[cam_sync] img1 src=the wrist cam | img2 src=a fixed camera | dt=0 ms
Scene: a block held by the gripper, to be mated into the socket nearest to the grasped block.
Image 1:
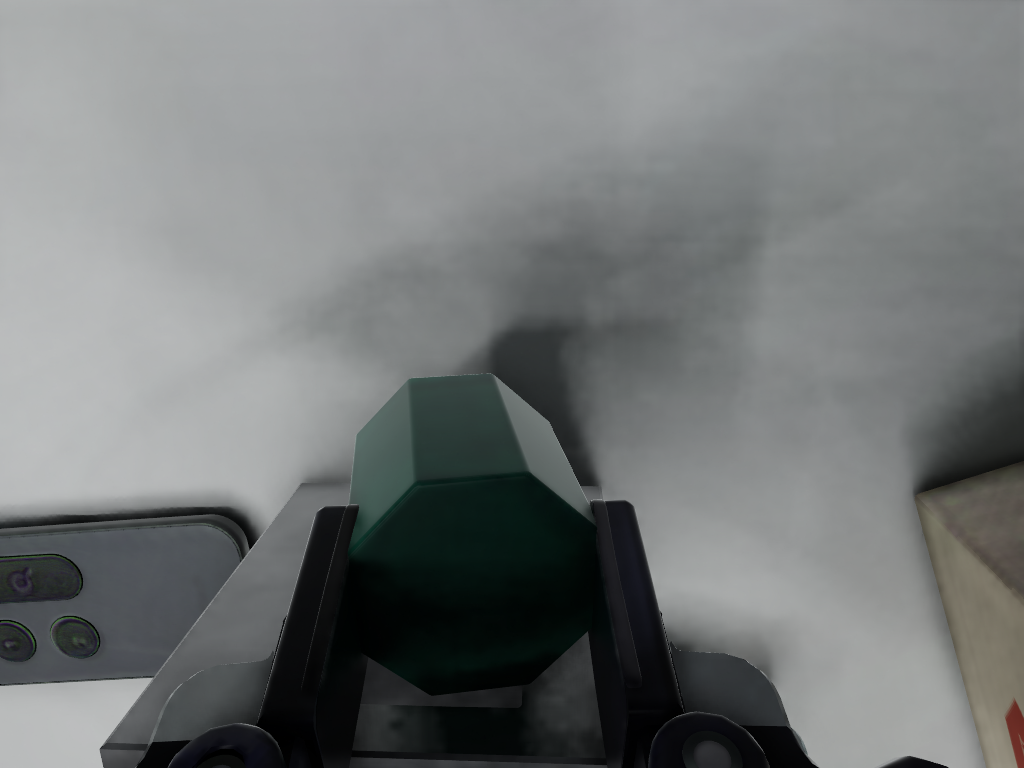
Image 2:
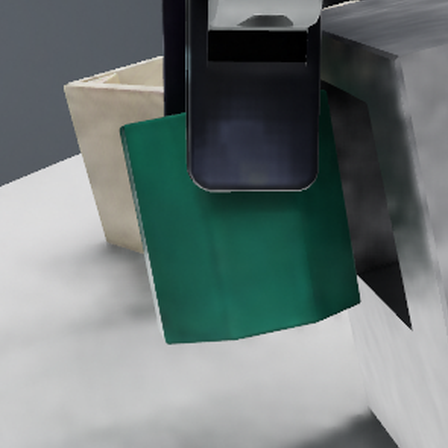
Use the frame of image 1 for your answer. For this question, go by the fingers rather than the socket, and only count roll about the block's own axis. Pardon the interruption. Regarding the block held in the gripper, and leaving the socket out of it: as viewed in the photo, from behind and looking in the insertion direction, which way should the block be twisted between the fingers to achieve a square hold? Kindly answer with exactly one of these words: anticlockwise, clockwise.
clockwise
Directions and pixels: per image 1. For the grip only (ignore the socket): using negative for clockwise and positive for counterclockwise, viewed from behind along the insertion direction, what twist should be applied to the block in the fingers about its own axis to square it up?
-6°
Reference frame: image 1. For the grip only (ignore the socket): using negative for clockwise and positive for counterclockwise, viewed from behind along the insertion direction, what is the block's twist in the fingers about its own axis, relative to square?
6°
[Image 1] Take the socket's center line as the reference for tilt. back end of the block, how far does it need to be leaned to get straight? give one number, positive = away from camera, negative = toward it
+5°
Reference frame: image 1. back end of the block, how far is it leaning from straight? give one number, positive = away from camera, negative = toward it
-5°
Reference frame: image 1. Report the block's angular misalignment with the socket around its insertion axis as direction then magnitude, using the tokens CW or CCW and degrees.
CCW 11
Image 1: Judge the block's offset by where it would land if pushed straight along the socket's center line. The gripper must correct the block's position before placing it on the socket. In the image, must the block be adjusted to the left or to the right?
To the left
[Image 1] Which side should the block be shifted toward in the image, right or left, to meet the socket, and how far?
Left, 9 mm
